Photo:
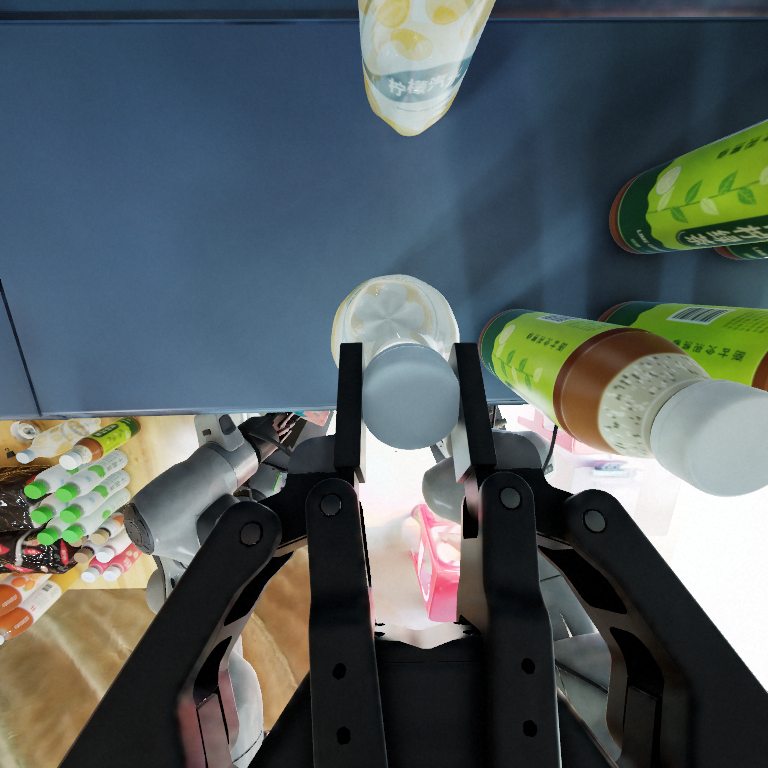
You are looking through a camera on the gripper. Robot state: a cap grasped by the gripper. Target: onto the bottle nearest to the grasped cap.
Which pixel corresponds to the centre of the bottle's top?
(404, 375)
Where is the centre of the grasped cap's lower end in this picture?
(407, 387)
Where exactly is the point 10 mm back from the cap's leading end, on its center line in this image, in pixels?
(410, 400)
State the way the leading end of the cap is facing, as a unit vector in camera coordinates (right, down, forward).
[-0.02, -0.38, 0.93]
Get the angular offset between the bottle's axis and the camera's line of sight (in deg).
16
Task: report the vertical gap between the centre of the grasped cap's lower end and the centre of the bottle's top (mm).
5
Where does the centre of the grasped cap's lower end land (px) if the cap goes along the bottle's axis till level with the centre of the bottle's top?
(406, 383)
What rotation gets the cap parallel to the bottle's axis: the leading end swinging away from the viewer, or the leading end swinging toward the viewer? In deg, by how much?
5° away
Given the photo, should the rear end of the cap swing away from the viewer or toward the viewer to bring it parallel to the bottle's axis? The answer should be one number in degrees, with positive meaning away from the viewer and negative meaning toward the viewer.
-5
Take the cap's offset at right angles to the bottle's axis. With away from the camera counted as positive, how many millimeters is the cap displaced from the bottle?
3 mm
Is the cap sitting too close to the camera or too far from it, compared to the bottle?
Too far
